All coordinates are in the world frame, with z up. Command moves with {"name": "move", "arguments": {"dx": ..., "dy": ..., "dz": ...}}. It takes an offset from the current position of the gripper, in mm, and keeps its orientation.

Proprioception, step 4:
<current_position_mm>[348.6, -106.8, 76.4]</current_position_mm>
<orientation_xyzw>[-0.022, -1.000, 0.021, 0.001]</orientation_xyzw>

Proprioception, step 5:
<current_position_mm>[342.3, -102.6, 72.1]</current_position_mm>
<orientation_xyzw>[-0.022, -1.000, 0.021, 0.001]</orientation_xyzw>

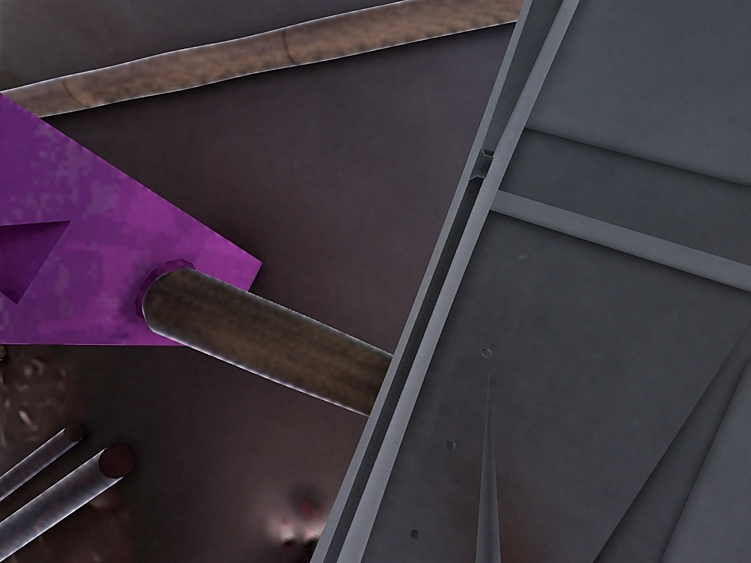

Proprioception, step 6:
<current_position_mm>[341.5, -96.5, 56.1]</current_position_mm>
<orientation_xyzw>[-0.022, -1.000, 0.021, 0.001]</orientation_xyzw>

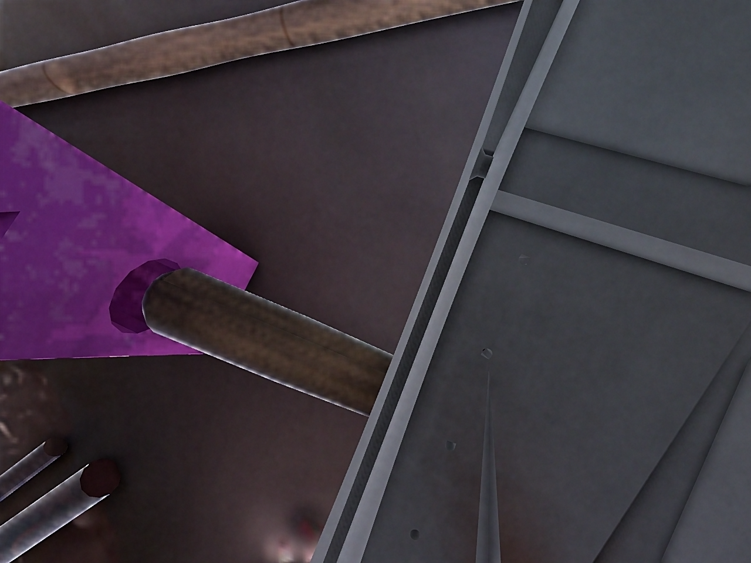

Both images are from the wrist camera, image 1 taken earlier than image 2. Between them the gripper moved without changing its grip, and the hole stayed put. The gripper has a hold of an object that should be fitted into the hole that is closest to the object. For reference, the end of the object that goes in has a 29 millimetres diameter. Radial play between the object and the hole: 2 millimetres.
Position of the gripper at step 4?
[348.6, -106.8, 76.4]

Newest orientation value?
[-0.022, -1.000, 0.021, 0.001]
